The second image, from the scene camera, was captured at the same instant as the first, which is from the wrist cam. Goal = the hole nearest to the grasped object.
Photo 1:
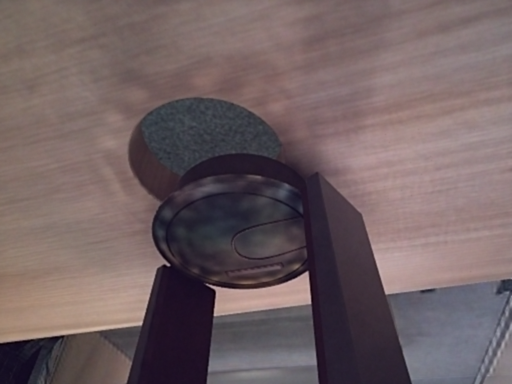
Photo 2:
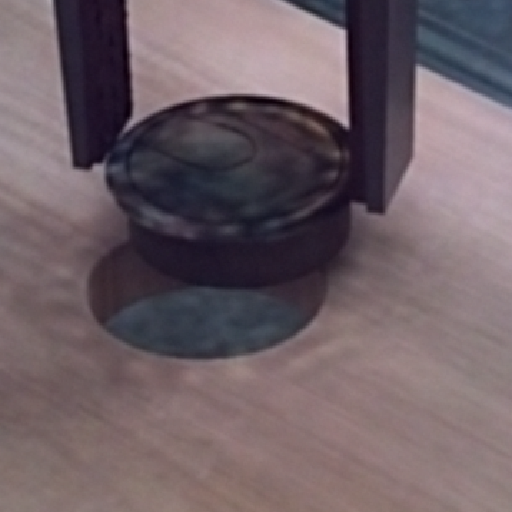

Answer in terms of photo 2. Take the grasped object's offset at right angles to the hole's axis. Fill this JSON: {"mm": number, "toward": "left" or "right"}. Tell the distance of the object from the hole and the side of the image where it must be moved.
{"mm": 7, "toward": "left"}
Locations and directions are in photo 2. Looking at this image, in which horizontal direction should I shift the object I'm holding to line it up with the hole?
To the left.
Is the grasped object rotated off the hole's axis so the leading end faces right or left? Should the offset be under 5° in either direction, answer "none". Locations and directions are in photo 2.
none
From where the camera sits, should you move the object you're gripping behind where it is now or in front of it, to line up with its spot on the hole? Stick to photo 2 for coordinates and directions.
In front
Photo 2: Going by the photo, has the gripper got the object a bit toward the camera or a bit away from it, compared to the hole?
A bit away from the camera, 15 mm.
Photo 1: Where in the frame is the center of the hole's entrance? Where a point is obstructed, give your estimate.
(207, 166)
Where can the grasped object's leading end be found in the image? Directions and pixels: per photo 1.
(243, 206)
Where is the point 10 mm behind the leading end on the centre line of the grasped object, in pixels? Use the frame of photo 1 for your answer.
(241, 232)
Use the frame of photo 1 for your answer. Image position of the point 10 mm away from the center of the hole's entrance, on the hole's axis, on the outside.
(203, 190)
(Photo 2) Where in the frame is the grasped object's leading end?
(240, 226)
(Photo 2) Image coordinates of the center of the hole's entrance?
(206, 288)
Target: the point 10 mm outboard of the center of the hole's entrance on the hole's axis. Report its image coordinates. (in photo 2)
(204, 244)
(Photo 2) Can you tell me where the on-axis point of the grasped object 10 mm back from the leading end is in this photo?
(238, 182)
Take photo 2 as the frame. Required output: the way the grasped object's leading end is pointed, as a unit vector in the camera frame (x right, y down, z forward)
[0.02, 0.82, 0.58]
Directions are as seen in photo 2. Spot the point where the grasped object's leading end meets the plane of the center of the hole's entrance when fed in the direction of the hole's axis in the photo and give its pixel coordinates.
(240, 240)
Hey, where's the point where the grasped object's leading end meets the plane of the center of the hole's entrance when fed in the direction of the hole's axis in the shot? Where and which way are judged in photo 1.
(243, 199)
